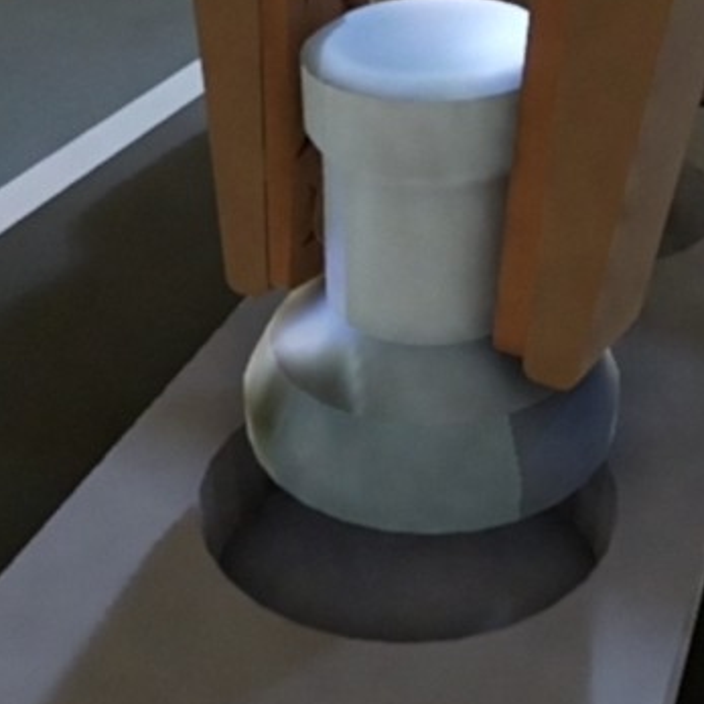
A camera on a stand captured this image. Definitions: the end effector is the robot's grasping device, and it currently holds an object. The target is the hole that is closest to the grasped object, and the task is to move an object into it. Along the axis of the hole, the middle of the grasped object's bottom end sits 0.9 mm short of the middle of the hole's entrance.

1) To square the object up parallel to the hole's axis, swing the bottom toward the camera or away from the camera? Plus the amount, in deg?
1 degree toward
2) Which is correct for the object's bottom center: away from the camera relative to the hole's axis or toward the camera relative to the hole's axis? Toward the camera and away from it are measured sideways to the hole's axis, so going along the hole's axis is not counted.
away
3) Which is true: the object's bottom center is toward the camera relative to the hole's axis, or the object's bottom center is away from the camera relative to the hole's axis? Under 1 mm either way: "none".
away
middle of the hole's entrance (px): (404, 489)
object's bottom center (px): (428, 409)
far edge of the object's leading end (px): (427, 311)
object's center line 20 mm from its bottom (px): (430, 211)
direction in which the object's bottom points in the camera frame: [0.06, 0.73, 0.68]
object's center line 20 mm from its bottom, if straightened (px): (431, 208)
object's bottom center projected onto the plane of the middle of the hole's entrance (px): (428, 417)
